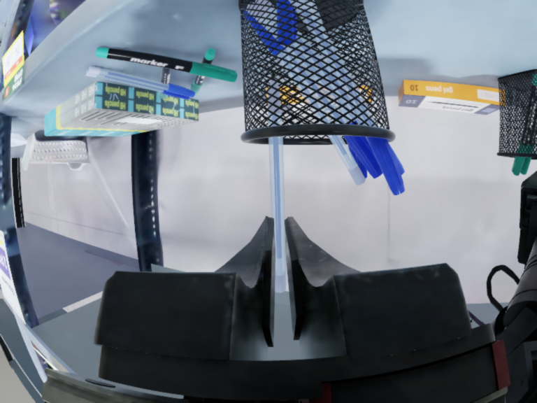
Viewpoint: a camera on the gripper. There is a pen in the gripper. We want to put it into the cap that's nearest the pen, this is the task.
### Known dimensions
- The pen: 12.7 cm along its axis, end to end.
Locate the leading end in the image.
(272,69)
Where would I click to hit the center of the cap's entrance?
(286,42)
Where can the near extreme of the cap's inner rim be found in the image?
(286,40)
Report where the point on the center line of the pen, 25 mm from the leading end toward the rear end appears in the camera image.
(274,114)
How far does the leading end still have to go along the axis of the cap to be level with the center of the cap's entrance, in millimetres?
16.3 mm
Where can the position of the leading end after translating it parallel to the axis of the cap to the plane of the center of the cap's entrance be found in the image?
(272,42)
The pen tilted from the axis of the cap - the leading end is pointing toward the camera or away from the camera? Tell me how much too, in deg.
3° toward
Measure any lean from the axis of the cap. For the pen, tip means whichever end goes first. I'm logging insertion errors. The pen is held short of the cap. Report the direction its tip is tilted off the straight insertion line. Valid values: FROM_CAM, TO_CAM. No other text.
TO_CAM
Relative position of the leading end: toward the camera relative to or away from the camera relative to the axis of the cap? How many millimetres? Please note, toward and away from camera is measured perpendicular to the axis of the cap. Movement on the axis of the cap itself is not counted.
0.8 mm toward
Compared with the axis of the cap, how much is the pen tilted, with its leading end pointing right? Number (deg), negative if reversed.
-1
